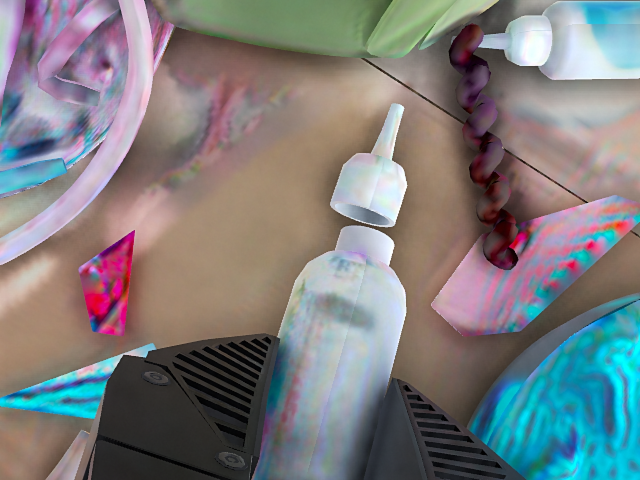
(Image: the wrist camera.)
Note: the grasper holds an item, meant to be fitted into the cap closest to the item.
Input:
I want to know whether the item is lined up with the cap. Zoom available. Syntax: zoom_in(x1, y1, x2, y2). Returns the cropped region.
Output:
zoom_in(170, 120, 500, 450)
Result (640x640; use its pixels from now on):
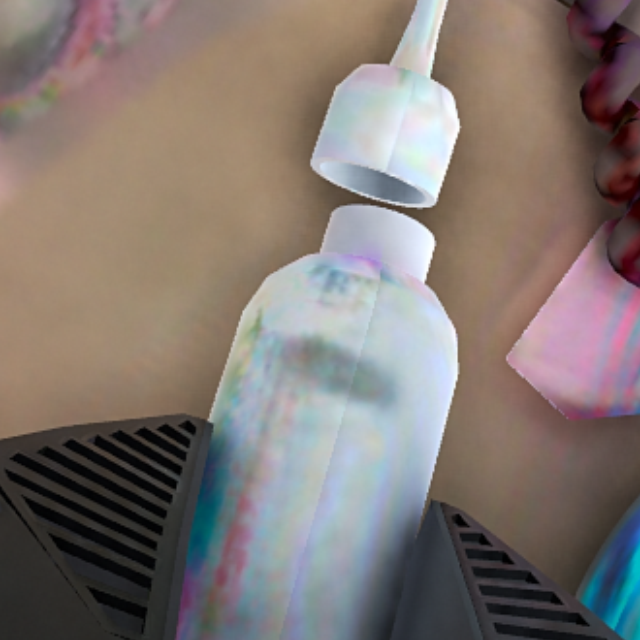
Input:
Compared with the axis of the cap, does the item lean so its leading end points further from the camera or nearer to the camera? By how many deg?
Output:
further, 12°
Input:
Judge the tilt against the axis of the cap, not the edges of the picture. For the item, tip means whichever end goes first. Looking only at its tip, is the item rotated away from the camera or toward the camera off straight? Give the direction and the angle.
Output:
Away from the camera, 12°
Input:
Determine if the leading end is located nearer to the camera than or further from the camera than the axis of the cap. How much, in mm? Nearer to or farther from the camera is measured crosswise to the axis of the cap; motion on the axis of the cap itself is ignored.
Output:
nearer, 7.4 mm
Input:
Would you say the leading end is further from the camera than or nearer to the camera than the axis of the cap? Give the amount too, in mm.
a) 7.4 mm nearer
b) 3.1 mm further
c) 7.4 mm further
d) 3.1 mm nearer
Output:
a
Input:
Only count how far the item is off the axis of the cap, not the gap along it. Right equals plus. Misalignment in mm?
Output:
3.5 mm
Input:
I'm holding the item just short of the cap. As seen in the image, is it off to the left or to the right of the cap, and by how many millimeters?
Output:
To the right, 3.5 mm
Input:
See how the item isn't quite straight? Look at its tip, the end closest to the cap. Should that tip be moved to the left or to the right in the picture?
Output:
Right
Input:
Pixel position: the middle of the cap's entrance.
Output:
[372, 183]
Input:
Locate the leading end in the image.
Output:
[382, 230]
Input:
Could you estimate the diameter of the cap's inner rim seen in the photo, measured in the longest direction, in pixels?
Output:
112 px
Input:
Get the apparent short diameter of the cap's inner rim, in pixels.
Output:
26 px
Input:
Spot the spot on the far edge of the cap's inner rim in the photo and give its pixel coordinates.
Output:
[369, 195]
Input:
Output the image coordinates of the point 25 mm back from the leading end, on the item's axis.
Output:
[336, 391]
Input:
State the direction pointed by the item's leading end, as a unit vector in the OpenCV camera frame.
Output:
[0.28, -0.88, 0.38]
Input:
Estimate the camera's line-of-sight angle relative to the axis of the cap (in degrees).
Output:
77°
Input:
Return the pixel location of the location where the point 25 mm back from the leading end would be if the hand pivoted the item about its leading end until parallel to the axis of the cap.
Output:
[328, 396]
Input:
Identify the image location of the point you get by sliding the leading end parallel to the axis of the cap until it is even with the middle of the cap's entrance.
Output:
[399, 179]
